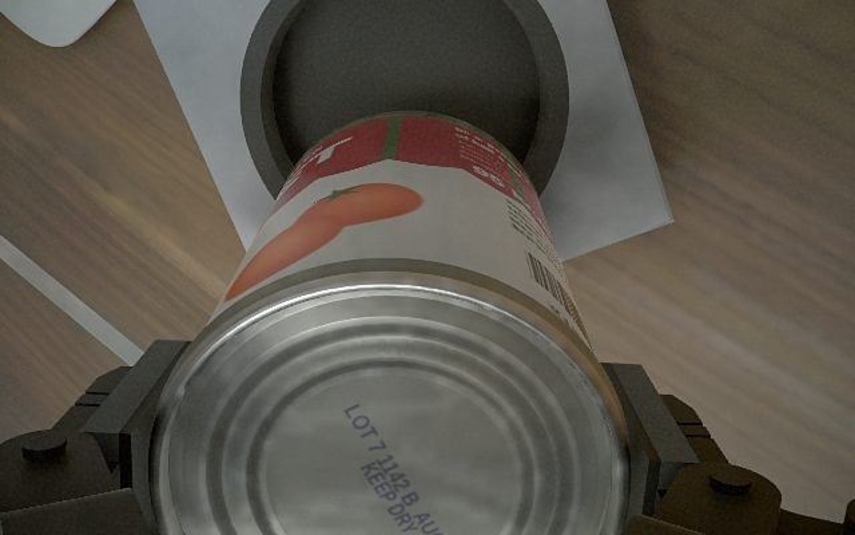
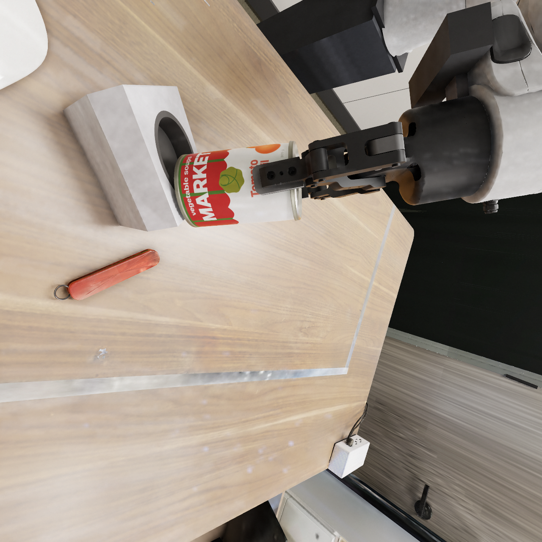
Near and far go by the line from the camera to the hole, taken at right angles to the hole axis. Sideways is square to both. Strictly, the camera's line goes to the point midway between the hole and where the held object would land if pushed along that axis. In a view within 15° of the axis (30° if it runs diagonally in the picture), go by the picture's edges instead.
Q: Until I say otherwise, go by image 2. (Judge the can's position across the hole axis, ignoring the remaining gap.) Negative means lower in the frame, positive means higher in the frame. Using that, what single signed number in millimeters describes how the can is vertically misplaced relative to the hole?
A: -31.9 mm
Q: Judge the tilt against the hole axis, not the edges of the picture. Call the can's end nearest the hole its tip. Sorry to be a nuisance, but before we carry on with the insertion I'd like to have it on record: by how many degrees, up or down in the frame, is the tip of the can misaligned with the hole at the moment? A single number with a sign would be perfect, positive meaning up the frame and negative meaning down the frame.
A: +5°
